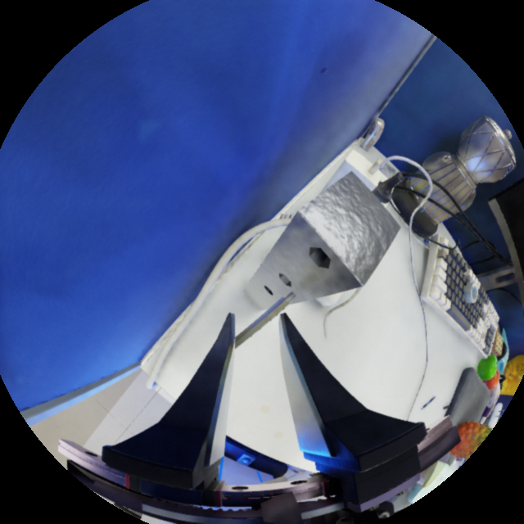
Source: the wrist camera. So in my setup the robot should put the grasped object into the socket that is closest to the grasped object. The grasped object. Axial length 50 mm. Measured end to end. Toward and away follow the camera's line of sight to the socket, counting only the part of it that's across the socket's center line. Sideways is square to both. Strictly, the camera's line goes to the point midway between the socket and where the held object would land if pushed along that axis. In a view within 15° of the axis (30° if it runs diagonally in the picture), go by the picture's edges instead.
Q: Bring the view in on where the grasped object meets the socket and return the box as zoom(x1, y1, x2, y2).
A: zoom(240, 260, 350, 370)
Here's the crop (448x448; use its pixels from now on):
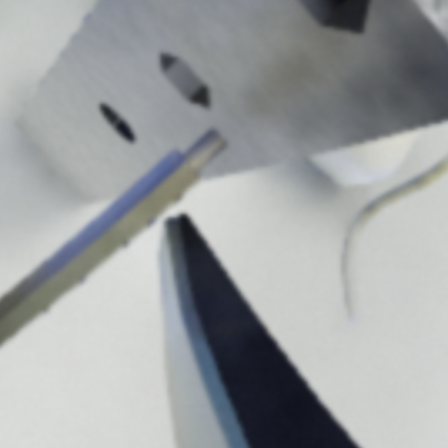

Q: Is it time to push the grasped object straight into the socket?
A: Not yet. Tilt the grasped object's rear end 18 degrees to the near side, pivoting on its leading end. Shift the grasped object 8 mm toward the top of the picture and 2 mm to the far side. Then slide it straight in.
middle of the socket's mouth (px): (184,80)
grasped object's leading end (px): (220,135)
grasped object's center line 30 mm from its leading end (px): (36,294)
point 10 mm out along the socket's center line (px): (127,133)
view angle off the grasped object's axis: 88 degrees
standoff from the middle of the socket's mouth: 2 mm
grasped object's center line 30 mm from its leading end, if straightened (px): (36,308)
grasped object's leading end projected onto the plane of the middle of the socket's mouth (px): (233,123)
